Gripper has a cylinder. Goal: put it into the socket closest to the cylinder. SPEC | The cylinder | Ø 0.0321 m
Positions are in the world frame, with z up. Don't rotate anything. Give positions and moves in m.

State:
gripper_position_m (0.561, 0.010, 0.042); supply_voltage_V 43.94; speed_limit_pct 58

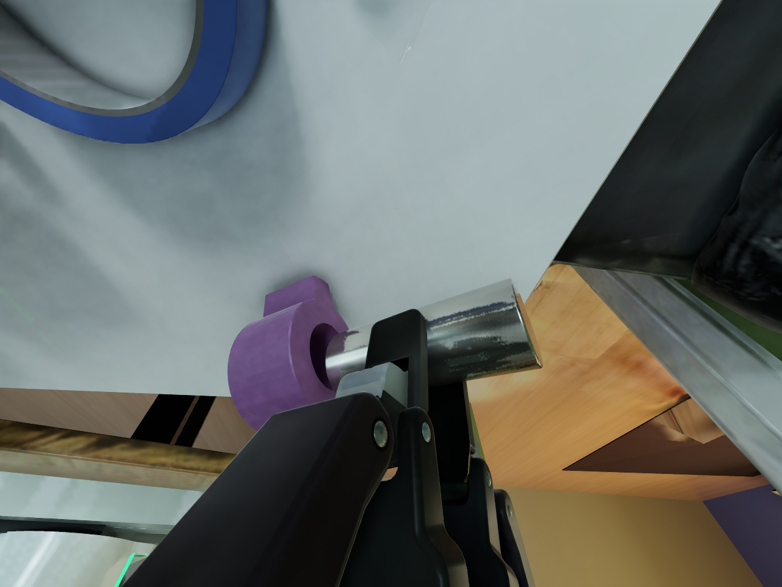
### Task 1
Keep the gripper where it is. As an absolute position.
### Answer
(0.561, 0.010, 0.042)
